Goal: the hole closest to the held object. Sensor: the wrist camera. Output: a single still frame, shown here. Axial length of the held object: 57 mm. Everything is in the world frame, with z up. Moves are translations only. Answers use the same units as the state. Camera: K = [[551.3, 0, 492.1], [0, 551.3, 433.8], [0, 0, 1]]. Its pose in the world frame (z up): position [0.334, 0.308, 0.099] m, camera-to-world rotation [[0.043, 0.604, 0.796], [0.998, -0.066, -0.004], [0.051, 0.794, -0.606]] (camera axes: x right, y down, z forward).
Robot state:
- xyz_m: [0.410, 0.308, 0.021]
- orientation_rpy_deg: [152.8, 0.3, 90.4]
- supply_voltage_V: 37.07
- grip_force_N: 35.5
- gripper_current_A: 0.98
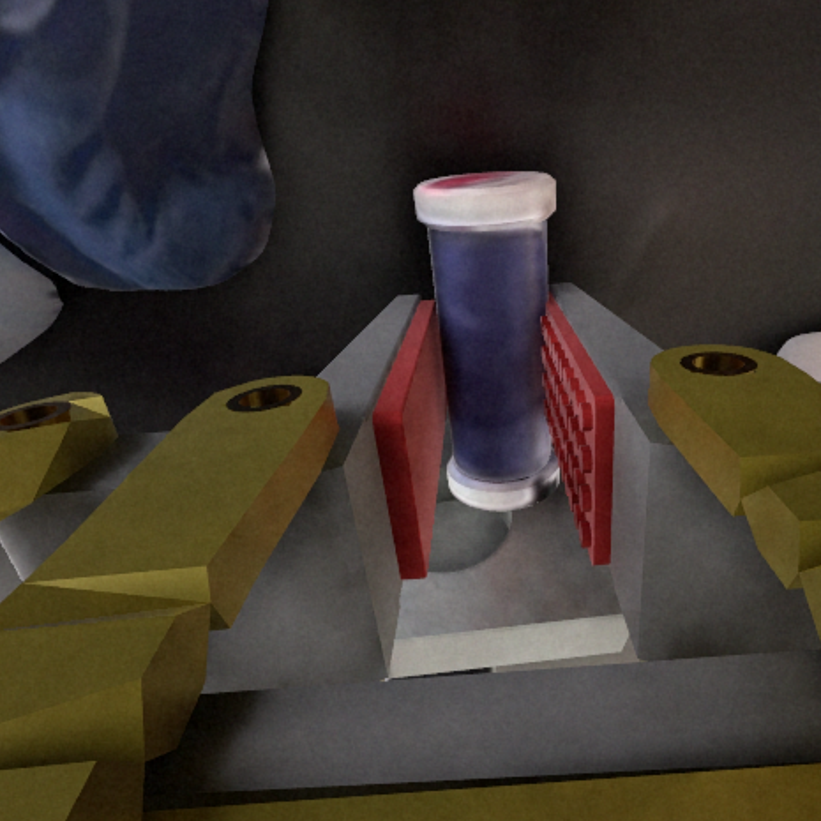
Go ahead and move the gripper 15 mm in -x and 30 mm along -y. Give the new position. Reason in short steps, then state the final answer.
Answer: Now at [0.410, 0.308, 0.021]
Move by [-0.015, -0.030, 0.000]
x: 0.410 - 0.015 = 0.395
y: 0.308 - 0.030 = 0.278
z: 0.021 + 0.000 = 0.021
Answer: [0.395, 0.278, 0.021]

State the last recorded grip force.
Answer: 35.5 N
